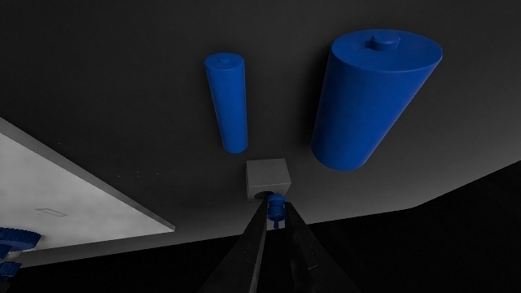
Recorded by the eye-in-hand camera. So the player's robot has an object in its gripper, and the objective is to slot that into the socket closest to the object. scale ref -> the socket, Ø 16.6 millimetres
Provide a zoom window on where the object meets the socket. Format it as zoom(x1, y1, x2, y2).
zoom(240, 160, 340, 260)
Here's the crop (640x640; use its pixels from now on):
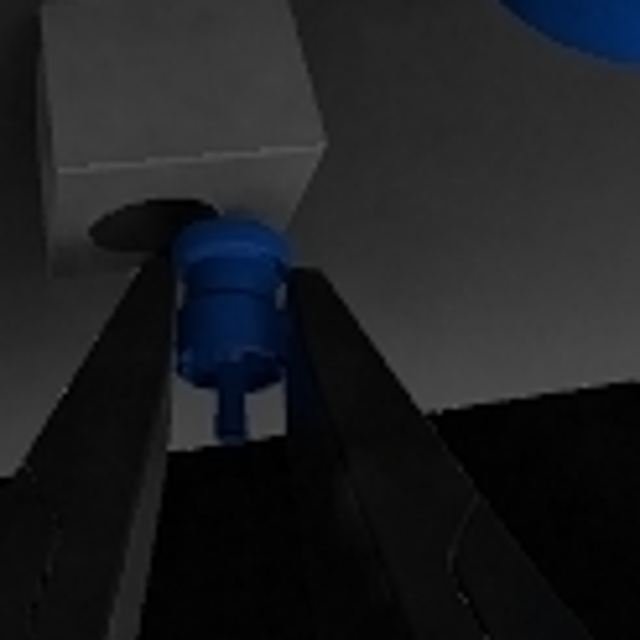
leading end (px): (230, 246)

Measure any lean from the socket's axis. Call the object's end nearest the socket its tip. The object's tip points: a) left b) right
b

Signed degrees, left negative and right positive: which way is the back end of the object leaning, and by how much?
-11°
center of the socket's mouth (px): (154, 226)
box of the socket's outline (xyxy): [88, 197, 218, 252]
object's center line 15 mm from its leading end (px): (230, 371)

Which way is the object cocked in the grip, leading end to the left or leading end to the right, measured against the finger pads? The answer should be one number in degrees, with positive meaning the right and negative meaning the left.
0
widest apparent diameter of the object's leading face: 118 px
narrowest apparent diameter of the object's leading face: 57 px
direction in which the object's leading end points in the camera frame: [0.07, -0.70, 0.71]
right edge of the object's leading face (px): (290, 246)
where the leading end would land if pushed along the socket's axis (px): (224, 213)

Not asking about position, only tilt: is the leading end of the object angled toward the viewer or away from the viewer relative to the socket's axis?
away

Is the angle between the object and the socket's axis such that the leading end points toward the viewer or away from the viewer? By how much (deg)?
away, 8 degrees
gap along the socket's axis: 4.3 mm
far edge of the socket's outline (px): (159, 249)
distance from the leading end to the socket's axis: 9.0 mm
